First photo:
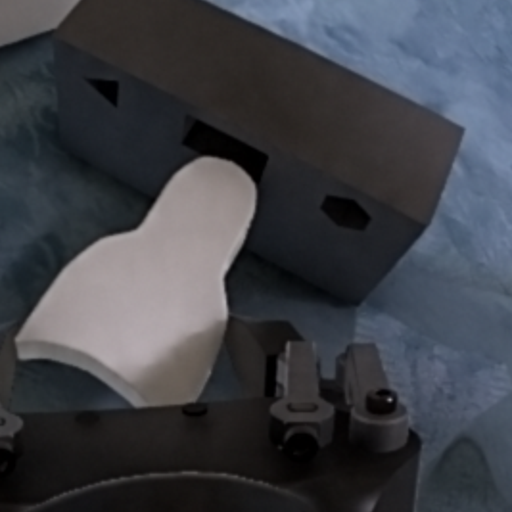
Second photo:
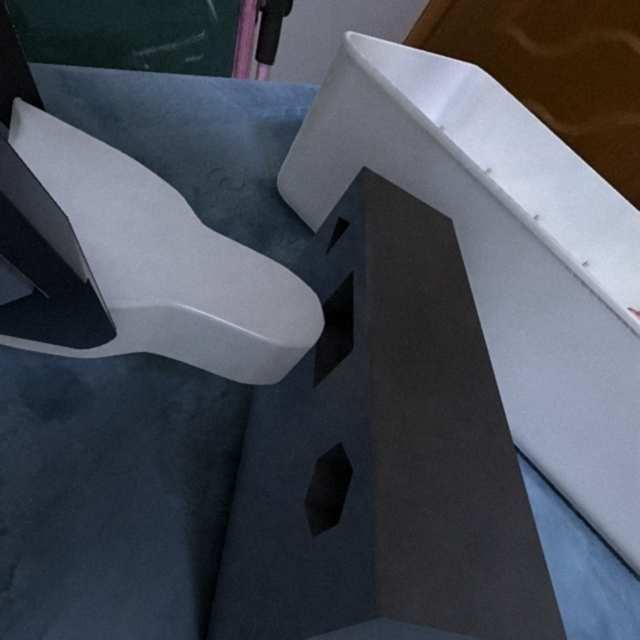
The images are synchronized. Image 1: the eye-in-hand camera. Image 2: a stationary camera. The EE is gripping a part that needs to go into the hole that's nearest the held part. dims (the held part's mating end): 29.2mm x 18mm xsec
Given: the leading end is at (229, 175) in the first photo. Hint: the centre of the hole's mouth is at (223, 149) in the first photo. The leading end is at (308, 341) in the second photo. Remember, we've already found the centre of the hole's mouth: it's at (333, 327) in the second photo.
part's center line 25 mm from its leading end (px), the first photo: (194, 232)
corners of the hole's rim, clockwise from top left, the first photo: (185, 112), (269, 155), (258, 184), (180, 143)
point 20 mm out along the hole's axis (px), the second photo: (270, 298)
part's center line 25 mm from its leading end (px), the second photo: (224, 303)
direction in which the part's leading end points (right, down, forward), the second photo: [0.85, 0.41, 0.34]
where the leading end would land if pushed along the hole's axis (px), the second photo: (326, 349)
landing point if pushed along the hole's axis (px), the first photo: (237, 162)
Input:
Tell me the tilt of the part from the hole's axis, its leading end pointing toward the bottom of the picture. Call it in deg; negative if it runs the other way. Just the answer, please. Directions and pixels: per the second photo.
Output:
1.2
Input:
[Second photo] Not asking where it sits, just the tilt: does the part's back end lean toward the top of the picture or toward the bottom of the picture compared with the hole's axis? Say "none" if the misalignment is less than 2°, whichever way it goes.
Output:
none
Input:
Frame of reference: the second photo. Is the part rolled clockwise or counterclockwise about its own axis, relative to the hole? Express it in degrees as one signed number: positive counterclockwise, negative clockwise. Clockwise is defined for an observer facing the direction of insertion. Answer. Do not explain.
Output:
1.2
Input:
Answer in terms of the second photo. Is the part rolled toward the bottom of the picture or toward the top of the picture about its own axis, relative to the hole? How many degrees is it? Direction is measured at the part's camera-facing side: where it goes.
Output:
up, 1.2°
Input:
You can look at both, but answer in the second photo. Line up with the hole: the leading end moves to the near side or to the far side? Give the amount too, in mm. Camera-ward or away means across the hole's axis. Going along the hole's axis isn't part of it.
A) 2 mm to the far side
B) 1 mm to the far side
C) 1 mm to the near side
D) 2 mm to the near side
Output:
A
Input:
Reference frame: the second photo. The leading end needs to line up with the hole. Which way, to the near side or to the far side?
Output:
far side
